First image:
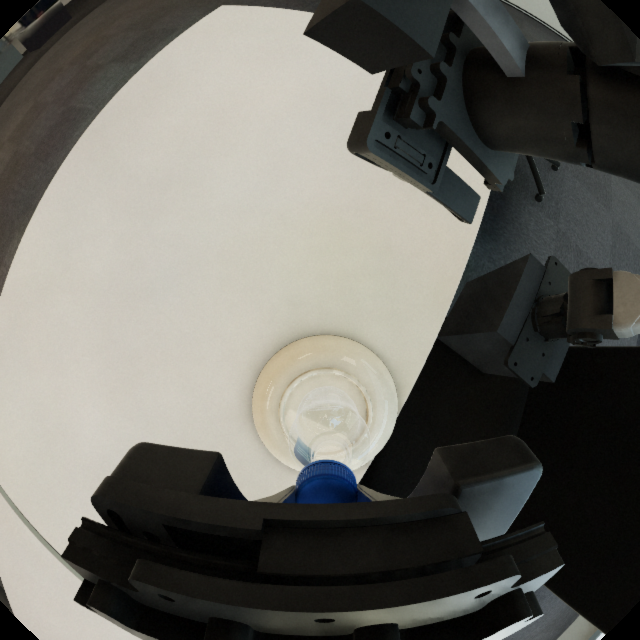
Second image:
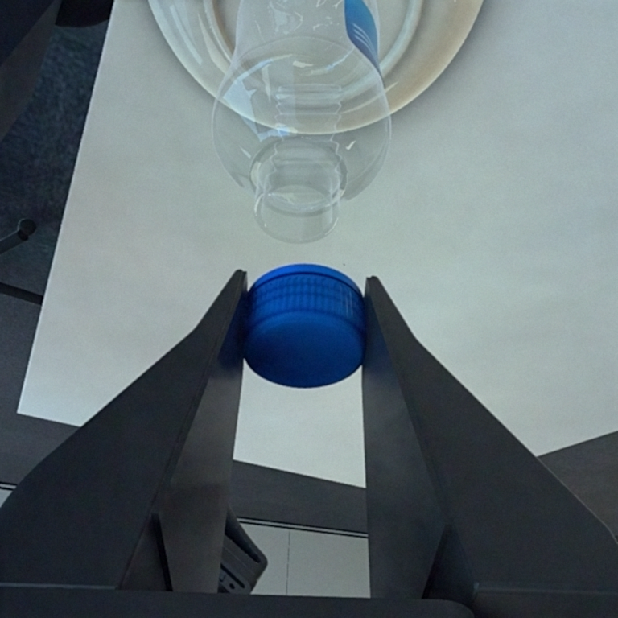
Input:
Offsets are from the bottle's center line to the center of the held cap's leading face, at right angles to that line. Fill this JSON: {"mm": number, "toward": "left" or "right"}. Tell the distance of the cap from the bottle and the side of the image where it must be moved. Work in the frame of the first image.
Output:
{"mm": 3.8, "toward": "right"}
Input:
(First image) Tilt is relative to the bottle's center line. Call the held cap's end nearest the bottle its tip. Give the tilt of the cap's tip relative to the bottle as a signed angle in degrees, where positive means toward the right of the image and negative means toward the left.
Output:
+2°
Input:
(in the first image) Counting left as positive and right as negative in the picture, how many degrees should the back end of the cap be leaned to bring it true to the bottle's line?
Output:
-2°
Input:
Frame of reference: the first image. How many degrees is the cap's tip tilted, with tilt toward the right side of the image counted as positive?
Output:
2°
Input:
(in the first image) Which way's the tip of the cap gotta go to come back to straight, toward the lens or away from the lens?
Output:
Away
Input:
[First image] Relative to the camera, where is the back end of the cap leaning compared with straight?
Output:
Away from the camera
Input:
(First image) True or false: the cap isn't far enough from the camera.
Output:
True
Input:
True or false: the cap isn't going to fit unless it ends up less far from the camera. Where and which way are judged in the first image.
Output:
False
